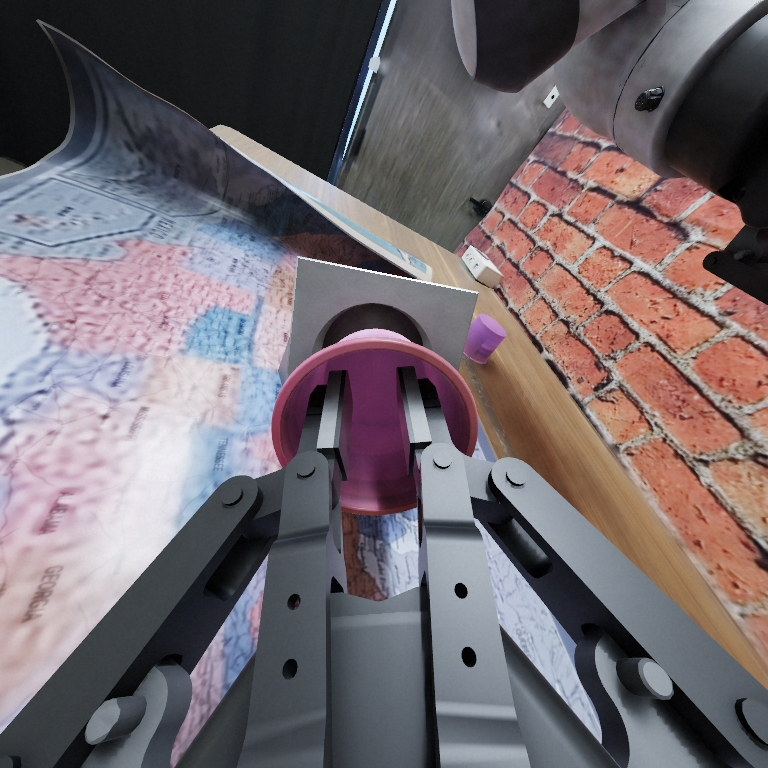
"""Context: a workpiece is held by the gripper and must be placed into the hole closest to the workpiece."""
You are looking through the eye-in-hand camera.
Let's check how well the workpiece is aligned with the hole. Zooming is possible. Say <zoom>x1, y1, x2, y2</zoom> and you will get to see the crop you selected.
<zoom>240, 240, 470, 470</zoom>
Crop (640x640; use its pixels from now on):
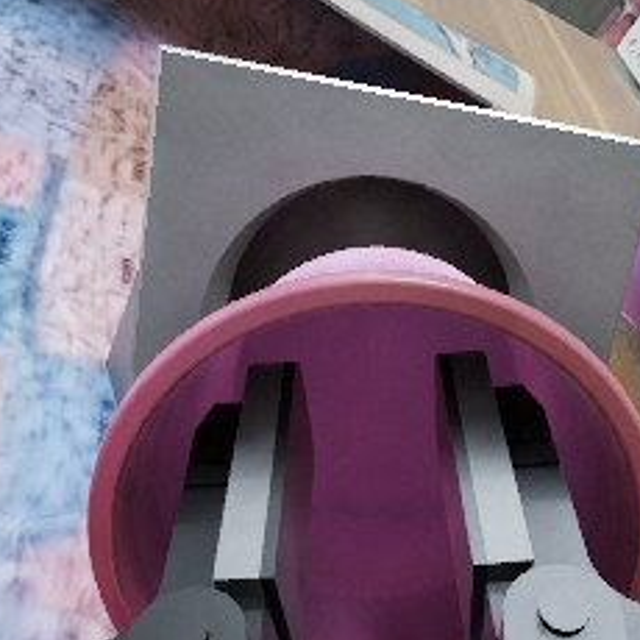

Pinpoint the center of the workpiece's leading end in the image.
(376, 394)

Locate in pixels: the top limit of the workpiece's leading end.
(375, 245)

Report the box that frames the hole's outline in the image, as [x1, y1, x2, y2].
[198, 175, 540, 511]

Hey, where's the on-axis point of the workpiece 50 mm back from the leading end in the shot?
(378, 544)

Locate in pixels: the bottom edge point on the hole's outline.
(371, 512)

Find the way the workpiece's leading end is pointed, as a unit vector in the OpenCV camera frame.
[-0.03, -0.39, 0.92]

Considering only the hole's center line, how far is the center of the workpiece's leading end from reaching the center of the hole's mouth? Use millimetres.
Unclear when looking along the axis: about 0 to 9 mm. A side view would help.

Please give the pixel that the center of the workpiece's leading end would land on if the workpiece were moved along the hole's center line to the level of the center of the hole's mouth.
(376, 387)

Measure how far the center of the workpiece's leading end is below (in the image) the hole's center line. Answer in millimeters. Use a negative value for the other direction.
7

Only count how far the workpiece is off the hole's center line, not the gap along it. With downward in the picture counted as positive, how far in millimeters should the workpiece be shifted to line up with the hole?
-7 mm

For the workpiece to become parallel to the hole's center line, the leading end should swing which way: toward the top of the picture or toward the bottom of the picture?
Down

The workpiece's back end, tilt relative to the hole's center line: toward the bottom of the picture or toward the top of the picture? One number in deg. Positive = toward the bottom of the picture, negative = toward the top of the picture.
7

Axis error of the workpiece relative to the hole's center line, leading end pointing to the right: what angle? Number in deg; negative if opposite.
0

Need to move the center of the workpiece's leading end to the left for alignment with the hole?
Yes

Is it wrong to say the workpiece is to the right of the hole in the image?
No
